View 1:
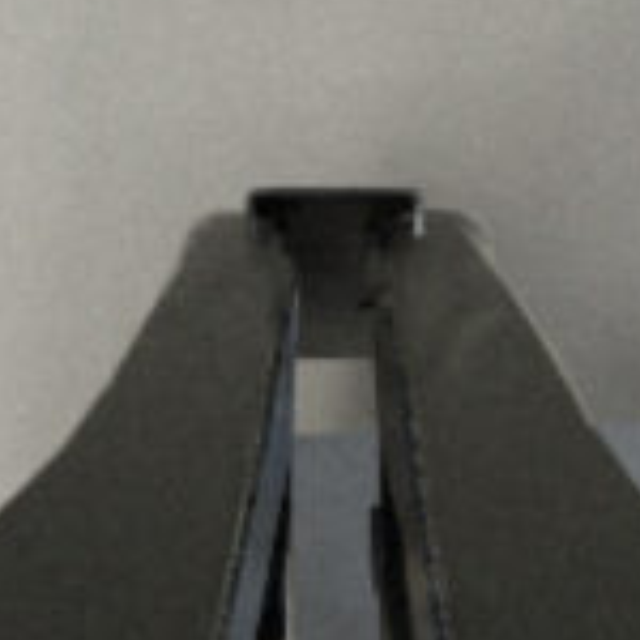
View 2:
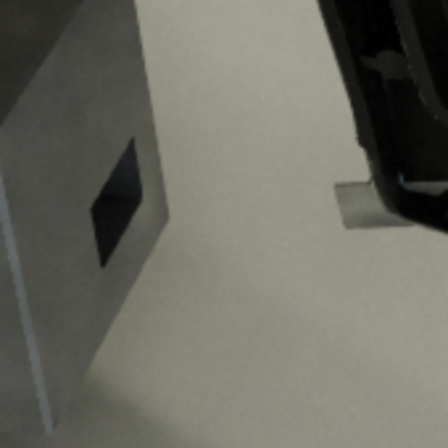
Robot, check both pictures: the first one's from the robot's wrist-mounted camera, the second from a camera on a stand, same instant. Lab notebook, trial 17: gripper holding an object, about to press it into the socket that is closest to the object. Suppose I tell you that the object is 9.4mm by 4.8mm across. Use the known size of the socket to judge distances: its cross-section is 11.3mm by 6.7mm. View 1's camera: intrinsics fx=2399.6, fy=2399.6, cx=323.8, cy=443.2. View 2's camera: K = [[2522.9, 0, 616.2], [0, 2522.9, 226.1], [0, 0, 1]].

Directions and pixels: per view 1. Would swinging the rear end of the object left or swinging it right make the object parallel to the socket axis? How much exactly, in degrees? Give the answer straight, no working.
left, 0.7 deg
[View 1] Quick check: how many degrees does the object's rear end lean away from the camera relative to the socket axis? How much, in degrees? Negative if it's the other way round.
-8.4
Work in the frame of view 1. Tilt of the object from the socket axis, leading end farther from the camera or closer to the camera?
farther
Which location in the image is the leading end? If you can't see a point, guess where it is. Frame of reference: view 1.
(340, 389)
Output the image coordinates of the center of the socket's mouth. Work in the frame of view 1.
(451, 546)
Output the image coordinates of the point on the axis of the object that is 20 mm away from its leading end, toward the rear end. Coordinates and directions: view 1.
(334, 236)
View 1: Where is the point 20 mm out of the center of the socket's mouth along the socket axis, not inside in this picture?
(454, 387)
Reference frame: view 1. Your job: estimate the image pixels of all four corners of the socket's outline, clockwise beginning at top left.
(366, 505), (532, 500), (538, 587), (369, 593)
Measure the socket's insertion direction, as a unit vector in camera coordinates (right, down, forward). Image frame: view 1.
[0.04, 0.51, 0.86]
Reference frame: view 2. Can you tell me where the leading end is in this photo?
(353, 180)
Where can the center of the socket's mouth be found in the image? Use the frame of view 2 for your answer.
(117, 203)
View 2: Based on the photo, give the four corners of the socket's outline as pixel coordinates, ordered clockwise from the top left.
(133, 135), (143, 197), (101, 272), (90, 209)
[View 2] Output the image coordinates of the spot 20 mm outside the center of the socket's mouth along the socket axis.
(337, 221)
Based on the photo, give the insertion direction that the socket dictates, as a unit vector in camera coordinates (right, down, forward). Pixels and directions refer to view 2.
[-0.98, -0.08, 0.16]
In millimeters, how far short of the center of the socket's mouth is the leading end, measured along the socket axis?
19.6 mm
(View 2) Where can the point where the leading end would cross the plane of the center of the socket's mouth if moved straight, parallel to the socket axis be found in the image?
(143, 163)
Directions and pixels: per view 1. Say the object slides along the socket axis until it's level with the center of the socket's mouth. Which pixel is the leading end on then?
(349, 543)
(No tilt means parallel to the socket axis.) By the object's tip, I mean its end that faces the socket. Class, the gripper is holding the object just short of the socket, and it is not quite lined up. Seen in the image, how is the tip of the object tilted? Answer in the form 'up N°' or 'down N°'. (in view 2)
down 6.4°
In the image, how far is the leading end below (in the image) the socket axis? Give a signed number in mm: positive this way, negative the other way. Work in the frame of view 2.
-3.7
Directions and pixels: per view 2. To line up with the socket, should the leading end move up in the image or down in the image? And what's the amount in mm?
down, 3.7 mm
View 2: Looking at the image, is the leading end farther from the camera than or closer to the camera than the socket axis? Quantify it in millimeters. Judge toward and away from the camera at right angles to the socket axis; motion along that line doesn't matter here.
farther, 5.9 mm
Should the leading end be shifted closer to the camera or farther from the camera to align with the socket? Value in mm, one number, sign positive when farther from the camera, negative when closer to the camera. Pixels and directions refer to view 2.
-5.9
